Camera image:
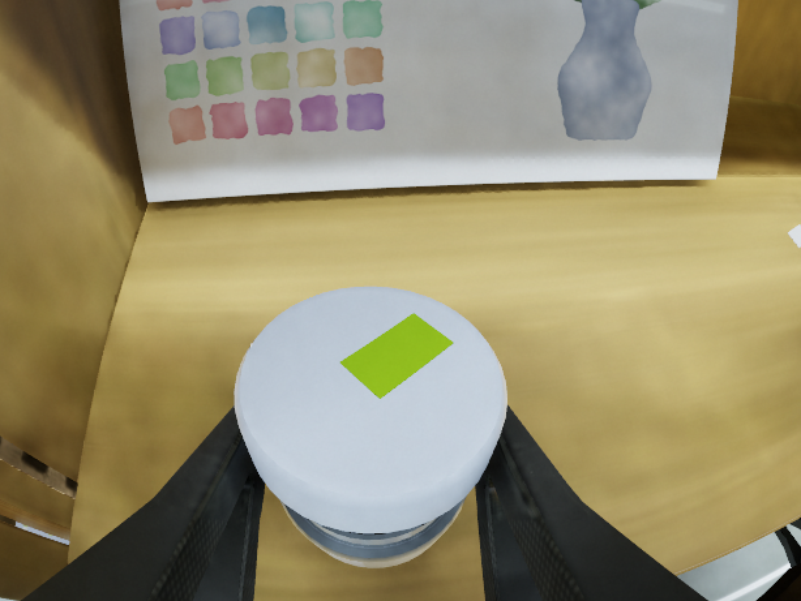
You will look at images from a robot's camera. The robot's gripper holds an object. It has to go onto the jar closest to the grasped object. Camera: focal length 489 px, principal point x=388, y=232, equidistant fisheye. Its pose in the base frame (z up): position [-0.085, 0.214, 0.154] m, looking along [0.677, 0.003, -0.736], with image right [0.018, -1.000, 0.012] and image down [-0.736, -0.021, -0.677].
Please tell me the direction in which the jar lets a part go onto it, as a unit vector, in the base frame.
[0.00, 0.00, -1.00]

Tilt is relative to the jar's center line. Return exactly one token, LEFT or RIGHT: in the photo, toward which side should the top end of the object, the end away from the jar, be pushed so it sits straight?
LEFT

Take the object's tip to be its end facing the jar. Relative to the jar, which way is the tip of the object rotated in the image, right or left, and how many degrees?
Left, 2 degrees

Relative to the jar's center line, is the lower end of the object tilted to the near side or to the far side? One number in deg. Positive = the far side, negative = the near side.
-11

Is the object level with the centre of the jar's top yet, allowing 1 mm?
no
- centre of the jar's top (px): x=371, y=448
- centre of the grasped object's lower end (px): x=370, y=419
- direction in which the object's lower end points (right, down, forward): [-0.03, 0.81, 0.59]

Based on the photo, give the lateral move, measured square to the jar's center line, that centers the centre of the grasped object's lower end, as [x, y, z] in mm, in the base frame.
[-0.7, 0.2, 0.0]
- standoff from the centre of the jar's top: 17 mm

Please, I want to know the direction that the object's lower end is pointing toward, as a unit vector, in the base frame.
[-0.19, 0.02, -0.98]
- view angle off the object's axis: 32 degrees

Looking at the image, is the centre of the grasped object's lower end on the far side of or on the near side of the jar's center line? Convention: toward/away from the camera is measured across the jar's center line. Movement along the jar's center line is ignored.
far side

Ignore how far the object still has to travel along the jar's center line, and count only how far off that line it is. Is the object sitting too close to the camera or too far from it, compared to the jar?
Too far
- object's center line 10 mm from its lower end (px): x=370, y=388
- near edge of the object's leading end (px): x=379, y=535
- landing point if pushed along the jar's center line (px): x=372, y=445
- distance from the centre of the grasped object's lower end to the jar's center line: 1 mm
